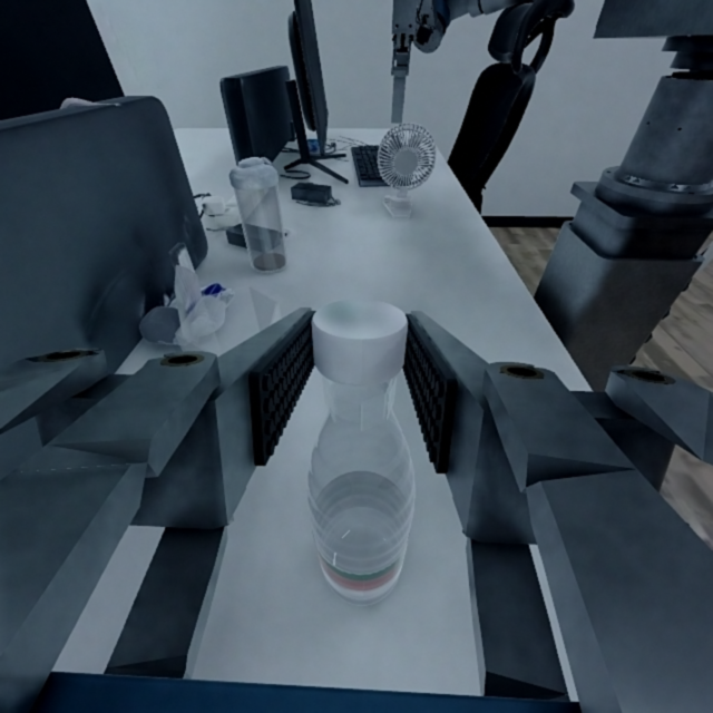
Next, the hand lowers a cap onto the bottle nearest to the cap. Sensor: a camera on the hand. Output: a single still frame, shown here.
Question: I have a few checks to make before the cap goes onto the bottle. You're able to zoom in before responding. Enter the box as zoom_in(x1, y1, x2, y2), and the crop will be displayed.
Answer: zoom_in(280, 260, 450, 430)
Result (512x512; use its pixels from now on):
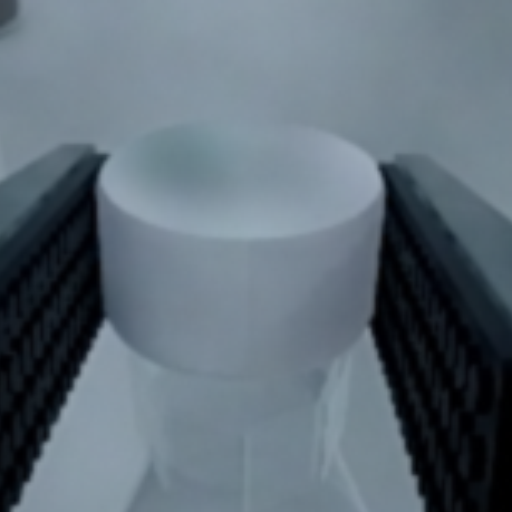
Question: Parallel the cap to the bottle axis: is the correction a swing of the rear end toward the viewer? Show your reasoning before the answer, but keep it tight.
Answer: If it were straight, the cap would be seen about 47° from end-on
It's seen about 58° from end-on
Its rear end leans 58 - 47 = 11° away from the viewer, so its leading end points toward the viewer
Final answer: Yes
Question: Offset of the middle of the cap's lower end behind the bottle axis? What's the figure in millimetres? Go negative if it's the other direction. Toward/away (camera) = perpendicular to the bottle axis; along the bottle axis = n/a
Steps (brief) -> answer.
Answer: Leading end at [238, 308], bottle at [239, 350]
Gap along the axis ≈ 4.4 mm
Pushed straight on, it lands at [238, 333]
Its miss has a component of 16.8 px away from the viewer
Scale that way ≈ 5.63 px/mm
Offset = 16.8 / 5.63 = 3.0 mm
Final answer: 3.0
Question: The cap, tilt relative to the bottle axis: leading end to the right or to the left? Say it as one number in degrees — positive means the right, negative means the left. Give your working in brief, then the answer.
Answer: Leading end at [238, 308]
10 mm back along its center line: [239, 237]
If it were straight, that would be at [238, 246]
The difference has a component of 1.5 px to the right
At about 8.46 px/mm, that's 1.5 / 8.46 = 0.2 mm
Its rear end leans asin(0.2 / 10) = 1° that way, so its leading end points to the left
Final answer: -1
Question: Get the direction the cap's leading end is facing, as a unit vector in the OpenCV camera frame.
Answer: [-0.02, 0.86, 0.52]
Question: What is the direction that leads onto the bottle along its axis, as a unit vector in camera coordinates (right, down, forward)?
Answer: [0.00, 0.74, 0.67]
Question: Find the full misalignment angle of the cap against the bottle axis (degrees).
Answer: 11°
